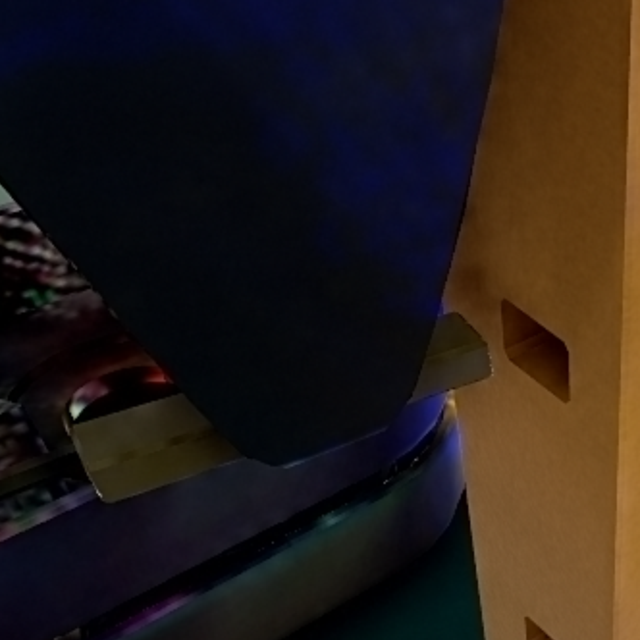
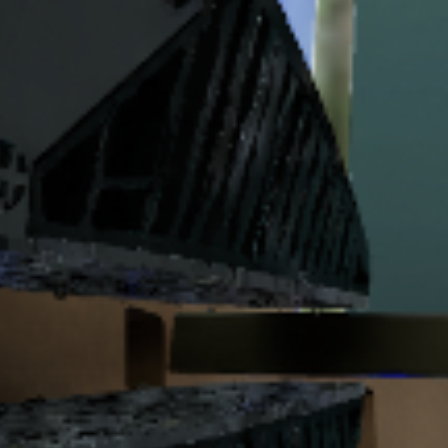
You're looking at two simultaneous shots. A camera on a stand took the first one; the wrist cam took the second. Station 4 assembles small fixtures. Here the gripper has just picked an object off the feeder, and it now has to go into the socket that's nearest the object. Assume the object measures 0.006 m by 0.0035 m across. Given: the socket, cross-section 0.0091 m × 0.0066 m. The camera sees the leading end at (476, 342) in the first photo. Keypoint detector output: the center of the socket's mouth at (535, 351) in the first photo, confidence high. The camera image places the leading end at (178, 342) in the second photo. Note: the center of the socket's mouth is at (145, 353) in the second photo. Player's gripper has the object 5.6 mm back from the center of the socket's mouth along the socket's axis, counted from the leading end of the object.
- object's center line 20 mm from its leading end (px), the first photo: (229, 420)
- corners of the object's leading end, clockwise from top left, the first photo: (457, 307), (489, 340), (495, 378), (464, 344)
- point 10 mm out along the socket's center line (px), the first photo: (440, 397)
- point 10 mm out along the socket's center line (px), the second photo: (237, 334)
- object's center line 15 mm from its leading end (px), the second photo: (319, 344)
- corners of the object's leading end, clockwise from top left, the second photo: (171, 310), (191, 314), (185, 374), (164, 372)
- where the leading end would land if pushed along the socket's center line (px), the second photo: (127, 353)
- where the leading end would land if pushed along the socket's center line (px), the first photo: (529, 318)

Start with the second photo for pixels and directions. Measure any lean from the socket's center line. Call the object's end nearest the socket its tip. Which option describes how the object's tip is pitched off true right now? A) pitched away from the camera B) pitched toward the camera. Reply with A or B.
A

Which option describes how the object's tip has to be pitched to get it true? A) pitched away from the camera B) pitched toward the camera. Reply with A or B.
B

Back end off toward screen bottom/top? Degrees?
Toward screen bottom, 11°

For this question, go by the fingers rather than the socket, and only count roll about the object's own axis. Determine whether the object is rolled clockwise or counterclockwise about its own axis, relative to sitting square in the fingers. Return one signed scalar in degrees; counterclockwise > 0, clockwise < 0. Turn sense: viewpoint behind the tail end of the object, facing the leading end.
-5

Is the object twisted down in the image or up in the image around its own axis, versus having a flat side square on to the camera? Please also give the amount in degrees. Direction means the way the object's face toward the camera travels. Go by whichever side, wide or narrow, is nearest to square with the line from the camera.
Unclear from this view: probably between 28° up and 0°. I'd look again from closer, or from another side.

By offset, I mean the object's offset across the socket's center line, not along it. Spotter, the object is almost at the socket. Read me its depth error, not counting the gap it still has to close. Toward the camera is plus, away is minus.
+3.1 mm

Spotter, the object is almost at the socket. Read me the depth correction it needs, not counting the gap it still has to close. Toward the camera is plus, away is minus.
-3.1 mm

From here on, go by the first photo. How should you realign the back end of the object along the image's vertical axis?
Tilt it down

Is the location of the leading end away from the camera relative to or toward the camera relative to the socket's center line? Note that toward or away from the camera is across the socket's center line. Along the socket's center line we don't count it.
toward

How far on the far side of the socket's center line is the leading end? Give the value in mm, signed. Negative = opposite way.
-1.6
